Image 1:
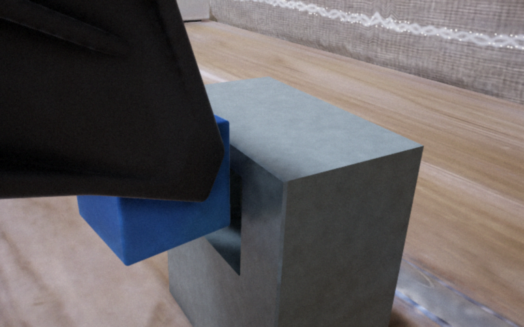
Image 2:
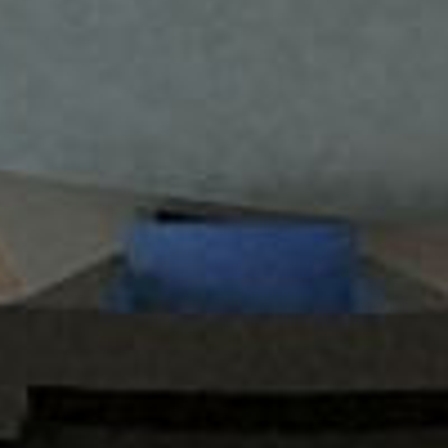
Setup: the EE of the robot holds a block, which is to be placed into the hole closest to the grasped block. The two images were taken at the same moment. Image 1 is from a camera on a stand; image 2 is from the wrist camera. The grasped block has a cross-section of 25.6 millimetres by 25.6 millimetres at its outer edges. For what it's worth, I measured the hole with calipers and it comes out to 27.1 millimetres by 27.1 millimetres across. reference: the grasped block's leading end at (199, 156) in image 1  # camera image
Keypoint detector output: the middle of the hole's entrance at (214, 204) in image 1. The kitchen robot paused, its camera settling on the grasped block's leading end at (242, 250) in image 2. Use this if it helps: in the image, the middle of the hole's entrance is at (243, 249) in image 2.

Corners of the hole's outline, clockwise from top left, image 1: (190, 136), (242, 177), (240, 276), (192, 224)
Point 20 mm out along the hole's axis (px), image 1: (137, 224)
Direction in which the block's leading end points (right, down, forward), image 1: [0.78, -0.25, 0.58]
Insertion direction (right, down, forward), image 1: [0.85, -0.20, 0.49]
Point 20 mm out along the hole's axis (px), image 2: (224, 393)
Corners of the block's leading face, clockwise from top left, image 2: (127, 220), (355, 221), (342, 274), (144, 273)
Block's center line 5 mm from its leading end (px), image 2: (242, 289)
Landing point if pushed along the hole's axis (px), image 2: (246, 219)
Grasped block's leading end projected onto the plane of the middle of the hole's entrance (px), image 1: (214, 153)

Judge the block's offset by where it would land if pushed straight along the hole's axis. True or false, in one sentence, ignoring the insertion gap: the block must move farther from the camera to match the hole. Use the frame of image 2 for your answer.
True, it must move farther from the camera.

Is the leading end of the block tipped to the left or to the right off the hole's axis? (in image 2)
Left

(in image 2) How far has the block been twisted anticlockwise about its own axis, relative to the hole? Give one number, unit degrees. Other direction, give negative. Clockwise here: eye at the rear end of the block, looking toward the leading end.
1

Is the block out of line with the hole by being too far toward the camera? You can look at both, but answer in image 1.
Yes

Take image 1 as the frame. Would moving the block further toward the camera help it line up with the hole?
No

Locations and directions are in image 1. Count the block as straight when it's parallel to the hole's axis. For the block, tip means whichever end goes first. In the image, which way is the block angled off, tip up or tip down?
Tip up

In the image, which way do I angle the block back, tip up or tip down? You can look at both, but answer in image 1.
Tip down
